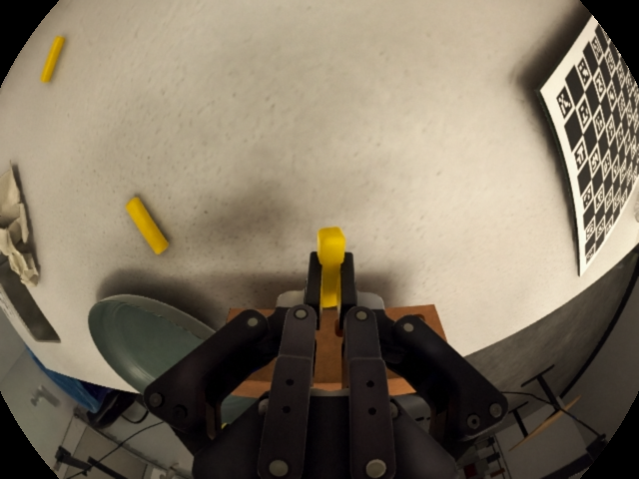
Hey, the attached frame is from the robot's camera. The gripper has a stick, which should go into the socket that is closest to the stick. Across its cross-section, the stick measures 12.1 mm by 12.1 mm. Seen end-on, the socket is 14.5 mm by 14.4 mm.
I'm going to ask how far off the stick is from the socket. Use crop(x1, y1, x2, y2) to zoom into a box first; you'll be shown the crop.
crop(230, 220, 360, 350)
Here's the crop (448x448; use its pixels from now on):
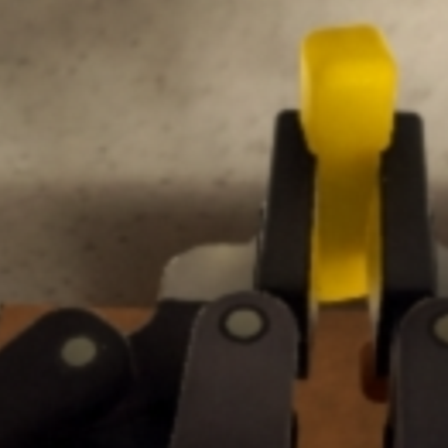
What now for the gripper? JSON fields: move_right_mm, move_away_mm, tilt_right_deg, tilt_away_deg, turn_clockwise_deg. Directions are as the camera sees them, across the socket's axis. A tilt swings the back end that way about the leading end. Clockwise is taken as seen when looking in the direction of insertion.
{"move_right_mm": 12.8, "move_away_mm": -5.8, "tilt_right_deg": -1, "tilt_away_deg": 0, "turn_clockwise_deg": 11}
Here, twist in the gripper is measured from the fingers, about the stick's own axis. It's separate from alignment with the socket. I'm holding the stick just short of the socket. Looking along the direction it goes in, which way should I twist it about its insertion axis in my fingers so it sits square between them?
Clockwise
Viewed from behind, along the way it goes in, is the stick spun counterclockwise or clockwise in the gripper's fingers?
counterclockwise
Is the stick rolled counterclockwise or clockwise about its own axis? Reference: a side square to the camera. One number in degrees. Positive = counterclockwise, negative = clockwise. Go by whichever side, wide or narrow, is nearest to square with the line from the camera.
15
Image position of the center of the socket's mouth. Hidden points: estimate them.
[397, 370]
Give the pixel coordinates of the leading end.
[336, 279]
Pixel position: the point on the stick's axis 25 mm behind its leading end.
[342, 184]
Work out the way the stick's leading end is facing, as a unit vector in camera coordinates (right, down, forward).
[-0.01, 0.78, 0.63]
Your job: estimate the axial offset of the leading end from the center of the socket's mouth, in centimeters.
2.0
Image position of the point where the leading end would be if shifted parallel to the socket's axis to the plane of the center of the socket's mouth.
[334, 340]
